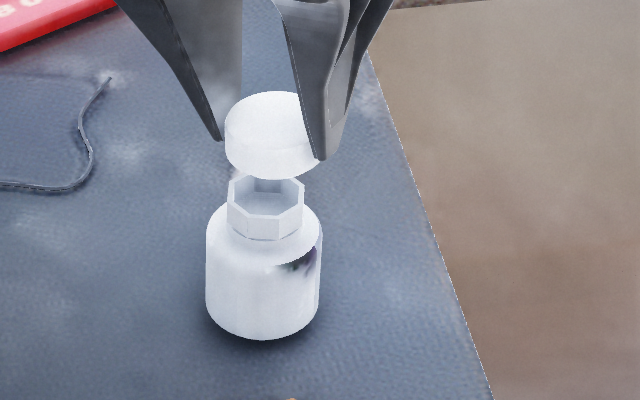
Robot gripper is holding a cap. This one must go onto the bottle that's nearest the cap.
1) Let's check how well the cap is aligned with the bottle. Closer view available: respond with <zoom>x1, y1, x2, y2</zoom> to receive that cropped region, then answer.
<zoom>170, 40, 370, 240</zoom>
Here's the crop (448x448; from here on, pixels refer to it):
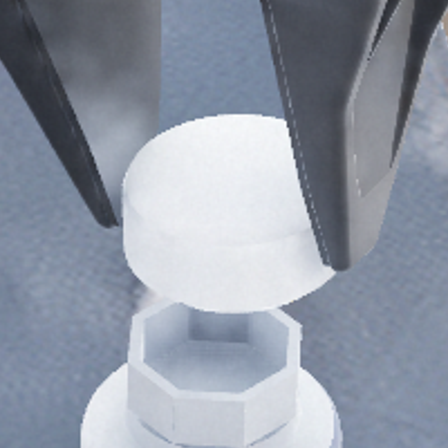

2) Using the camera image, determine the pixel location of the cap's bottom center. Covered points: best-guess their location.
[237, 251]

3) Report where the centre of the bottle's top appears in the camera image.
[214, 343]

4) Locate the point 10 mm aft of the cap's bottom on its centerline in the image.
[235, 184]

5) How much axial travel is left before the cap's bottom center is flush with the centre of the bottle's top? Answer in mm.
10.7 mm

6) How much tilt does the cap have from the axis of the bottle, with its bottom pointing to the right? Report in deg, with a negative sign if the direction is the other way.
2.6

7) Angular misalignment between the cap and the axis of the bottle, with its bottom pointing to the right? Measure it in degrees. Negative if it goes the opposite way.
2.6

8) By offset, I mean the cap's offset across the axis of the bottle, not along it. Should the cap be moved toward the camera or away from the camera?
toward the camera

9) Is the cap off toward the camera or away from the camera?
away from the camera

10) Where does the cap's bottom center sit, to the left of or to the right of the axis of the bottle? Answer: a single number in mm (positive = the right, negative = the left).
2.4

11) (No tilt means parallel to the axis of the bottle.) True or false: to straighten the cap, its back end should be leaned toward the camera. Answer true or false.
true

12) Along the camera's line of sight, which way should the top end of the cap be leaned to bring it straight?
Toward the camera
